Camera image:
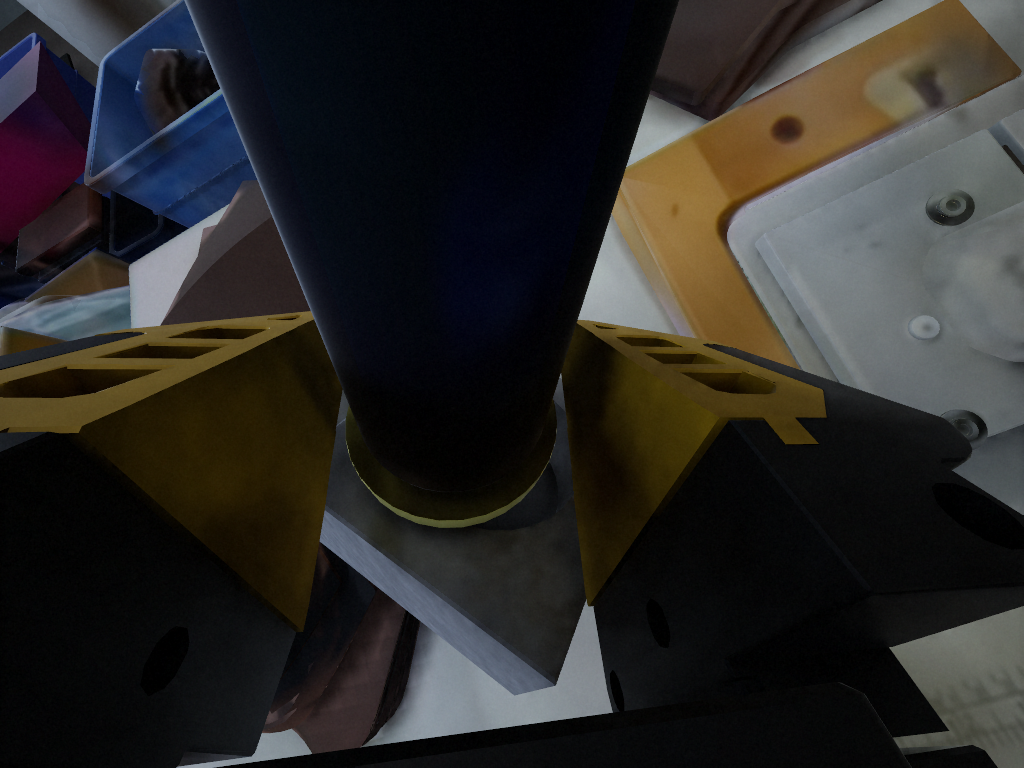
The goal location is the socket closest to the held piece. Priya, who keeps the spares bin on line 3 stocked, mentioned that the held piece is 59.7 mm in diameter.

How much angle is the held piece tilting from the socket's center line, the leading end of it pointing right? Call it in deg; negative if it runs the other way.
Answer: 2
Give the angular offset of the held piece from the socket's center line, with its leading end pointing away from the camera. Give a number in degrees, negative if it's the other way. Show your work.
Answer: Leading end at (456, 424)
50 mm back along its center line: (453, 312)
If it were straight, that would be at (474, 280)
The difference has a component of 30.2 px towards the camera
At about 2.82 px/mm, that's 30.2 / 2.82 = 10.7 mm
Its back end leans asin(10.7 / 50) = 12° that way, so its leading end points away from the camera
Final answer: 12
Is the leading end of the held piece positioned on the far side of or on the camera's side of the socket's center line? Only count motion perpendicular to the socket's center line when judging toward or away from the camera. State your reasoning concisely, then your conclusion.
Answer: Leading end at (456, 424), socket at (496, 439)
Gap along the axis ≈ 8.7 mm
Pushed straight in, it lands at (454, 440)
Its miss has a component of 9.3 px towards the camera
Scale that way ≈ 2.51 px/mm
Offset = 9.3 / 2.51 = 3.7 mm
Final answer: Camera's side
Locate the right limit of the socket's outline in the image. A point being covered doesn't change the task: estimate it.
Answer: (583, 455)
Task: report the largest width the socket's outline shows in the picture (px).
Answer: 182
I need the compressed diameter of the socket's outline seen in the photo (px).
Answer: 152
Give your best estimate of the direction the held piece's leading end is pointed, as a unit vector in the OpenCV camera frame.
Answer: [-0.13, 0.52, 0.84]
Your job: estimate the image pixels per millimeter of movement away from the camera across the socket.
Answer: 2.4
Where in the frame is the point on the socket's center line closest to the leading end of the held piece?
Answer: (500, 423)
